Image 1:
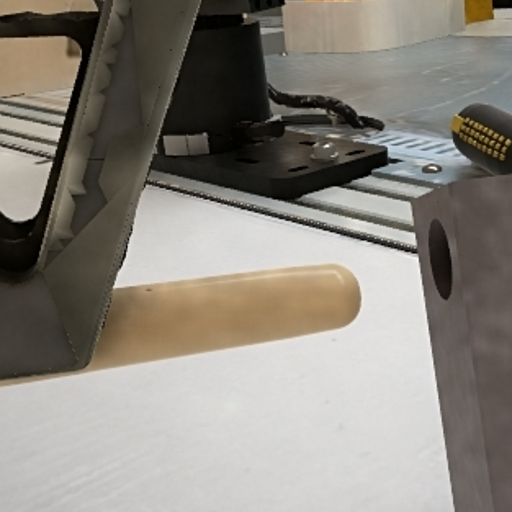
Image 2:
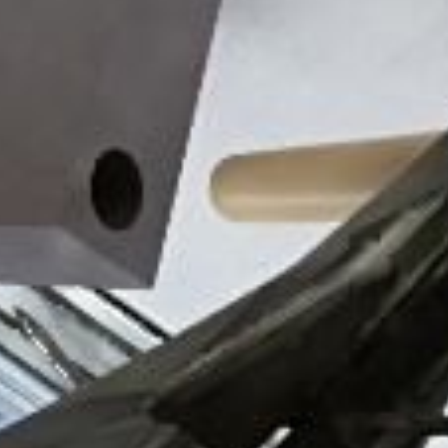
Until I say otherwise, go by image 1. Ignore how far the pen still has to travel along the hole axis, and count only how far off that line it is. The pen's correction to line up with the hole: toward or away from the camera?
Toward
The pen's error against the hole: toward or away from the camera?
Away
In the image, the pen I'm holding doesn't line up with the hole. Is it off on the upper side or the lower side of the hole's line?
lower
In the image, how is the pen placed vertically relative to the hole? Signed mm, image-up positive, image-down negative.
-3.3 mm
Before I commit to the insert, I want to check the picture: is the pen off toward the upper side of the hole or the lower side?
It's off toward the lower side in the picture.
